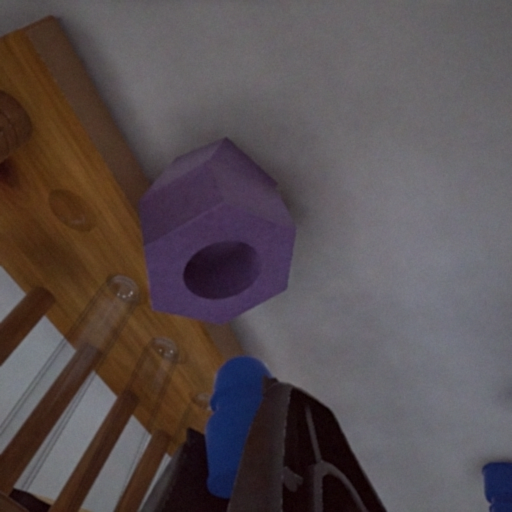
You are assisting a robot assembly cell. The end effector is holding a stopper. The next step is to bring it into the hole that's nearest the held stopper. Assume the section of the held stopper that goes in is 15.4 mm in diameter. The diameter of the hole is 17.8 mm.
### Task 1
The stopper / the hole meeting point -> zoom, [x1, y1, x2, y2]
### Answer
[100, 200, 370, 470]
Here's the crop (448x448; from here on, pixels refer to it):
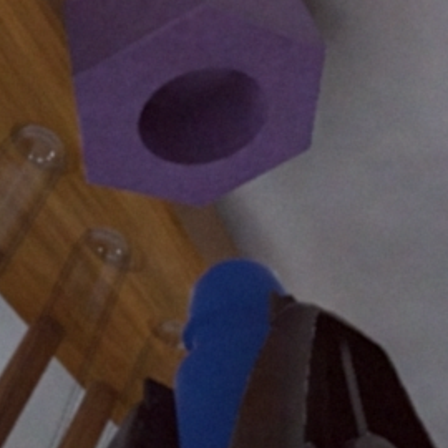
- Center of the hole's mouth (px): (204, 118)
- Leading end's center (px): (232, 275)
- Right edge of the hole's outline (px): (268, 100)
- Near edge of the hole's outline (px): (190, 71)
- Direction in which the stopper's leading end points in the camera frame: [-0.19, -0.70, 0.69]
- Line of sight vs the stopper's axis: 59°
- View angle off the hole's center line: 46°
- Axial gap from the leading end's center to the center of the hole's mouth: 24.4 mm
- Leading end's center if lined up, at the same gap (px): (250, 269)

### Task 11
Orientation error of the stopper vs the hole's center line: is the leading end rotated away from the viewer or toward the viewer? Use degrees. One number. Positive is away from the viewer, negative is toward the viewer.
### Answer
-2

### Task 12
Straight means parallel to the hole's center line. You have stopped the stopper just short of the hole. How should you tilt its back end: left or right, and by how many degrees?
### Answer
Right, 5°

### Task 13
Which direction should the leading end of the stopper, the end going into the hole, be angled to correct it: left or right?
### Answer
left
